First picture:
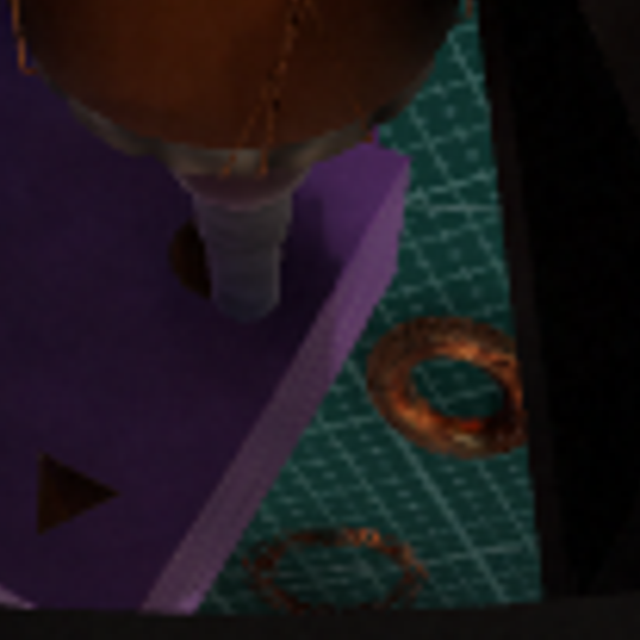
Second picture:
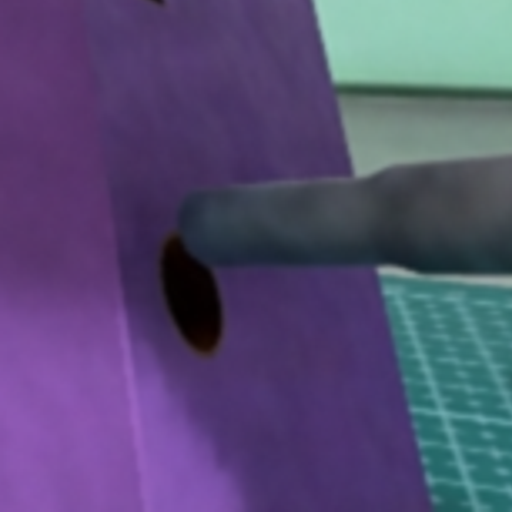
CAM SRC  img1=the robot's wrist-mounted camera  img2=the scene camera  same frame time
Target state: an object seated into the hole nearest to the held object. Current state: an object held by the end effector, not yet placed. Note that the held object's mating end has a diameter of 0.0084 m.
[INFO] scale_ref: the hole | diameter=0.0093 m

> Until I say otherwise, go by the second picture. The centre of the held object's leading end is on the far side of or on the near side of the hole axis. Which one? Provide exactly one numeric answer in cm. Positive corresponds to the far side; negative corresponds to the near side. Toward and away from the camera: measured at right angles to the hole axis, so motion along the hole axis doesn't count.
-0.40
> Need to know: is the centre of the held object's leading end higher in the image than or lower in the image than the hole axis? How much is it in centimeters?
higher, 0.51 cm
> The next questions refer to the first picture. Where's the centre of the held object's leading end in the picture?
(245, 296)
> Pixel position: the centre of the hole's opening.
(222, 254)
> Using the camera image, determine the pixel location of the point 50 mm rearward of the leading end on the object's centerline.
(236, 29)
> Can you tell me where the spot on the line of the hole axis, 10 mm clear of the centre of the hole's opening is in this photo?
(219, 215)
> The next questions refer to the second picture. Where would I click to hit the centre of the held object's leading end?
(192, 228)
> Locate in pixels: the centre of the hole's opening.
(192, 292)
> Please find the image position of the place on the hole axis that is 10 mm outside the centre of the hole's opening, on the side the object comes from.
(309, 285)
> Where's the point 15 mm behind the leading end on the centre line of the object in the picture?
(382, 220)
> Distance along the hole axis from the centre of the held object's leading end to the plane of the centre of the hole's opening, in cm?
0.35 cm
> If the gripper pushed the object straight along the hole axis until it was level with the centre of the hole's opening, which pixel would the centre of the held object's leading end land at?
(153, 232)
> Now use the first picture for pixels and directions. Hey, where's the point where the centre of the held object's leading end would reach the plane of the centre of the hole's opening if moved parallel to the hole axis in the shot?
(246, 308)
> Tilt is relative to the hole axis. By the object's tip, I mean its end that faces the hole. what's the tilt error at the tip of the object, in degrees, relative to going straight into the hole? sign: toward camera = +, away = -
+3°
